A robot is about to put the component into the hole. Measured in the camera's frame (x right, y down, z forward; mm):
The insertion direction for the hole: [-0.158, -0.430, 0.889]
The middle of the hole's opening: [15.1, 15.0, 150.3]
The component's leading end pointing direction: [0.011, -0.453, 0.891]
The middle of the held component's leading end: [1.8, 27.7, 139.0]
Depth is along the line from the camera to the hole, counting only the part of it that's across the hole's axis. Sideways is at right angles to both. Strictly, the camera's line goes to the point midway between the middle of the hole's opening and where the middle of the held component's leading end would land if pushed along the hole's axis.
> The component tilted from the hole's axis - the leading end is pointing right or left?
right
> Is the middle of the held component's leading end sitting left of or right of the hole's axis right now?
left
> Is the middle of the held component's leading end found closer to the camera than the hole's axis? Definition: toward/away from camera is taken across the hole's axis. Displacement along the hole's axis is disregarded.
no
